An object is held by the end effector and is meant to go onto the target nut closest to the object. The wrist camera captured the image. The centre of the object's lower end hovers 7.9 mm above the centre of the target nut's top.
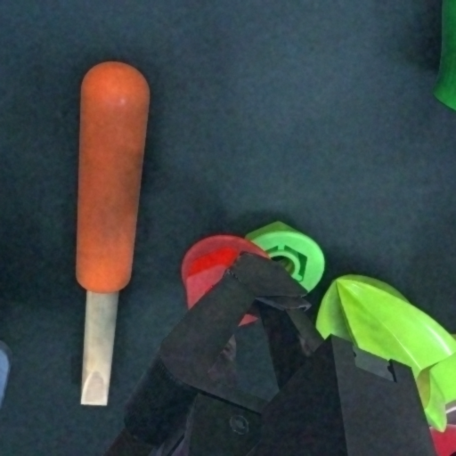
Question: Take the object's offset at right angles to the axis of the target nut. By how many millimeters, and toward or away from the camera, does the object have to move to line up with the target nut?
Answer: 7.8 mm away from the camera.

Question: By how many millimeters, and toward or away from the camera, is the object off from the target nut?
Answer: 7.8 mm toward the camera.

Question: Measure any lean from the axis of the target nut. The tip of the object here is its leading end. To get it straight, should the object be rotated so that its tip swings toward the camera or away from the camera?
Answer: Toward the camera

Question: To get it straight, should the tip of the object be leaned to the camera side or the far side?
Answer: Lean it 7° to the camera side.

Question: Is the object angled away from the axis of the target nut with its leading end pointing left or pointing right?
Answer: Right

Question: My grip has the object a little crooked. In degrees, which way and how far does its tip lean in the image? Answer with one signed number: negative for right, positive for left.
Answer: -15°

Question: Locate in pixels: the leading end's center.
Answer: x=230, y=276

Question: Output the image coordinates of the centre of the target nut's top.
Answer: x=278, y=270

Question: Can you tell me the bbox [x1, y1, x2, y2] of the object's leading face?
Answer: [182, 233, 279, 315]

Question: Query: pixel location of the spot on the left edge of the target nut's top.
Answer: x=232, y=278

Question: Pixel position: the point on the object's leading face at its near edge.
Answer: x=223, y=233

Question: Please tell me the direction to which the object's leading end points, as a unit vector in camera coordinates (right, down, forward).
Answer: [0.21, -0.50, 0.84]

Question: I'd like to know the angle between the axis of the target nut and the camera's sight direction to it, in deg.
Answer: 41 degrees

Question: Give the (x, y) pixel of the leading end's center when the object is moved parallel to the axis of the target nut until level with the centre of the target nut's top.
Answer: x=228, y=262
